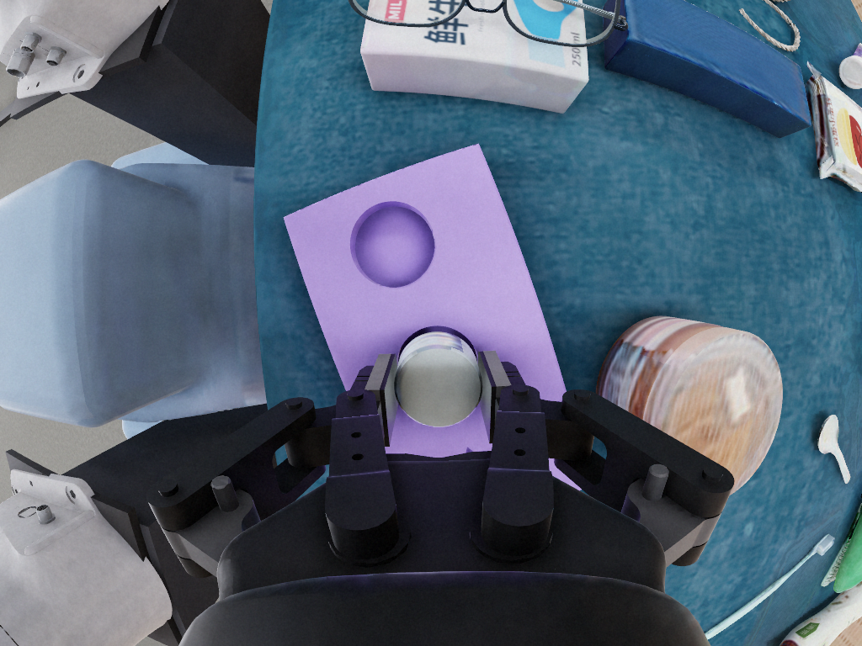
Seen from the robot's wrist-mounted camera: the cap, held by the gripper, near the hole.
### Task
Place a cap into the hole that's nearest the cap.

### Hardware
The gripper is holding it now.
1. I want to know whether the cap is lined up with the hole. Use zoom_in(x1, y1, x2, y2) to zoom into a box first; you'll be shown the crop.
zoom_in(360, 270, 530, 440)
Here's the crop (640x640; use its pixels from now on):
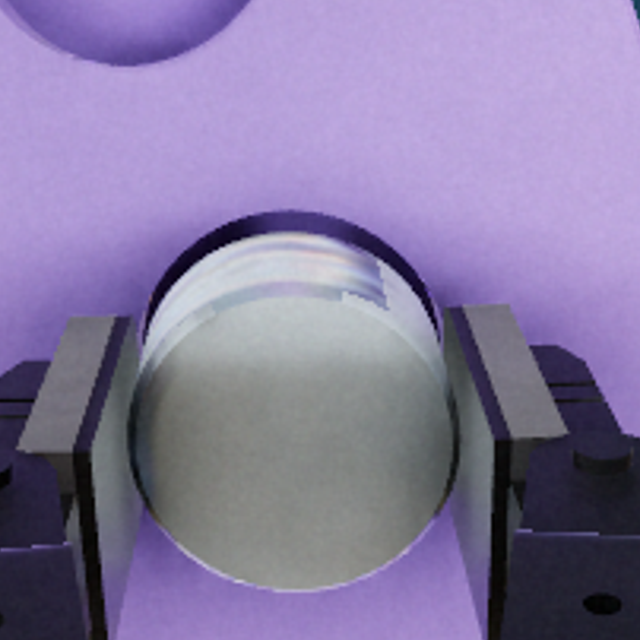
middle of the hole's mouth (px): (292, 372)
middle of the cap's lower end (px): (292, 380)
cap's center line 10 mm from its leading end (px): (294, 417)
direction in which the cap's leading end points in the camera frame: [0.00, -0.27, 0.96]
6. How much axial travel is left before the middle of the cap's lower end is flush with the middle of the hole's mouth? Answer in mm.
Unclear when looking along the axis: probably 1 to 18 mm. A side view would help.
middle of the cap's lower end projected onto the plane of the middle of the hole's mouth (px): (292, 373)
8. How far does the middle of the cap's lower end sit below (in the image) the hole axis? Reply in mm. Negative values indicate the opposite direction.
0
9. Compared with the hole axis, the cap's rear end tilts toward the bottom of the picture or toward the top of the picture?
down
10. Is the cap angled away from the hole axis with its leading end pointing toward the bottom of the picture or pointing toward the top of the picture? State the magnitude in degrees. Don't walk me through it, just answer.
11 degrees up
